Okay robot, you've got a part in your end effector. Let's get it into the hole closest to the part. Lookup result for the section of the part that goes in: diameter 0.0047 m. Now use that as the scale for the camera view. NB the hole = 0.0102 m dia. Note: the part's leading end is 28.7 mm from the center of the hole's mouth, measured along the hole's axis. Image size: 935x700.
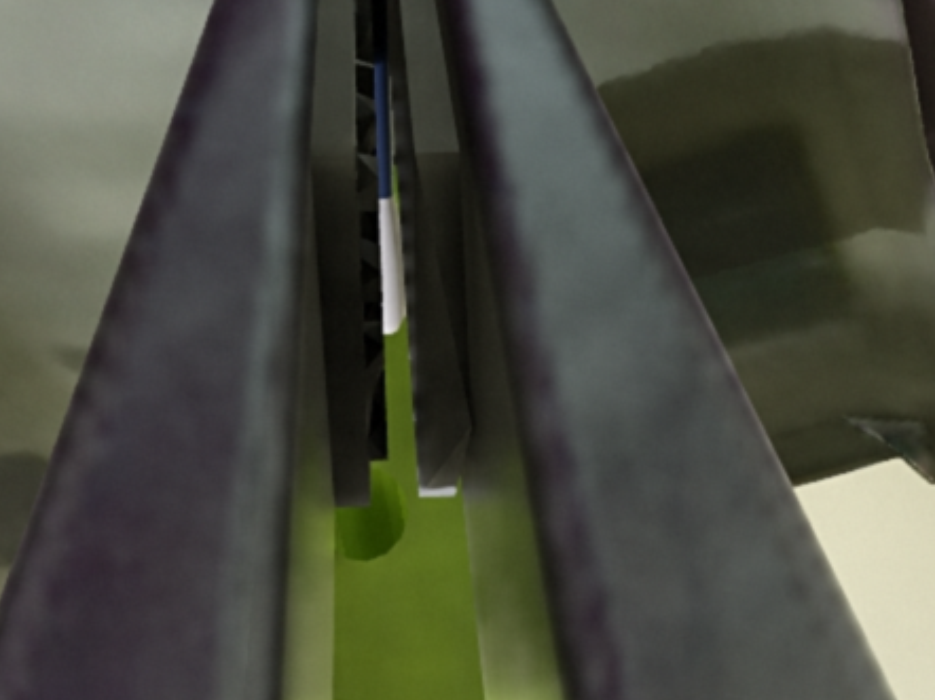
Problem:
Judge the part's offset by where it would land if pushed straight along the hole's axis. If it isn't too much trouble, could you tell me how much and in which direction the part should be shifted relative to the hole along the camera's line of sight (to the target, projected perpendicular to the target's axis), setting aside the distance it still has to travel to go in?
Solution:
1.2 mm toward the camera

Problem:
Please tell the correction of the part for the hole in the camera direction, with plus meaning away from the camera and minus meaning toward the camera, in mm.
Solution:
-1.2 mm

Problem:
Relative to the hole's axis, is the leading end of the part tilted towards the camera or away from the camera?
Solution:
Towards

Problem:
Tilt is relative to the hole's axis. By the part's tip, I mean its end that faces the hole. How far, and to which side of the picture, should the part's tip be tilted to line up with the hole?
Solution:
7.7° to the right

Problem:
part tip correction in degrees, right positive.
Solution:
7.7
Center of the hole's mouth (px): (364, 512)
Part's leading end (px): (386, 331)
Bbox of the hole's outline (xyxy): [321, 467, 408, 560]
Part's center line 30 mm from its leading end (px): (376, 47)
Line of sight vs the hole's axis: 28.5°
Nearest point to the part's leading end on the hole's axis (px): (330, 354)
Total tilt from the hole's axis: 20.9°
